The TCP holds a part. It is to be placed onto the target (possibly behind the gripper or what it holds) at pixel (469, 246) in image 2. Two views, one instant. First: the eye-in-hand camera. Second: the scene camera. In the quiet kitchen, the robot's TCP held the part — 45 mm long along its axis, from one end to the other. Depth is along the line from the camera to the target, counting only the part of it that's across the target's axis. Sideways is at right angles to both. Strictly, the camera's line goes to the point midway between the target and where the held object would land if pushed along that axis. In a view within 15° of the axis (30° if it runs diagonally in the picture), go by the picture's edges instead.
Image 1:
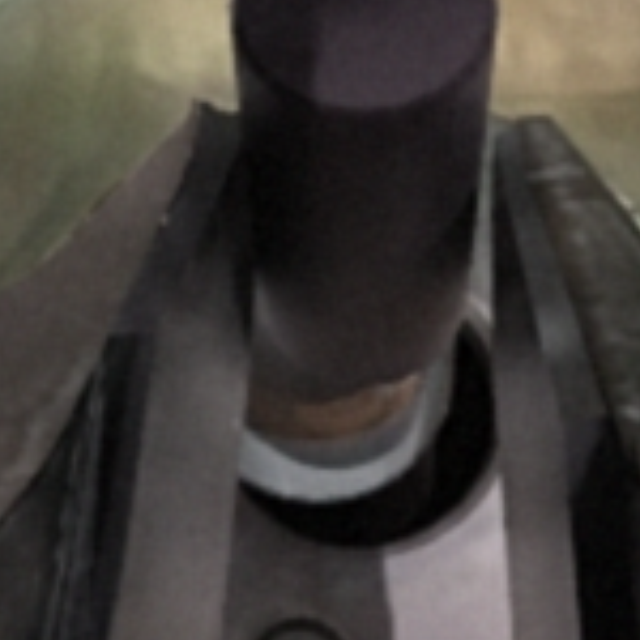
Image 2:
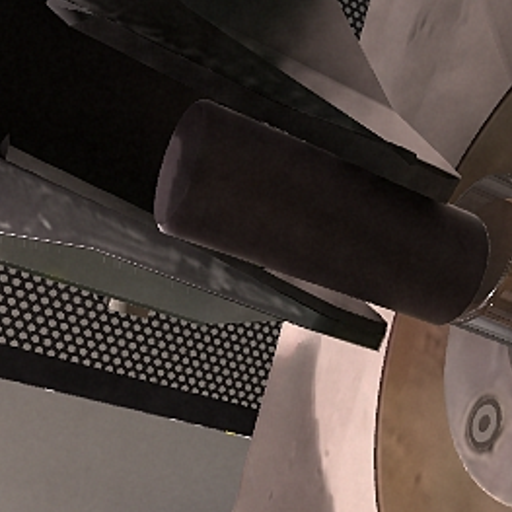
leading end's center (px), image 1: (363, 289)
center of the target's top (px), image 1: (312, 293)
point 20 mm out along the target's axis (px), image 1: (301, 184)
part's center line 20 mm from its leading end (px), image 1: (363, 178)
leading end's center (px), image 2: (455, 271)
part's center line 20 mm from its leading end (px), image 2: (343, 228)
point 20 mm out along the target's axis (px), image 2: (360, 198)
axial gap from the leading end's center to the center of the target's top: 1 mm
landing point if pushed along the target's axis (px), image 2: (458, 272)
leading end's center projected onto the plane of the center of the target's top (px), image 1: (363, 292)

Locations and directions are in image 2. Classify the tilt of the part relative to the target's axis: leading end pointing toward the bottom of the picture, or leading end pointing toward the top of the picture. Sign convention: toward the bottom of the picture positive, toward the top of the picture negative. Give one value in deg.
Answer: -1.3

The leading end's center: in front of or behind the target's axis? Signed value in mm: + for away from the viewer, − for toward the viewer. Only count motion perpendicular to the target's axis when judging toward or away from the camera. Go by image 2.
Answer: 0
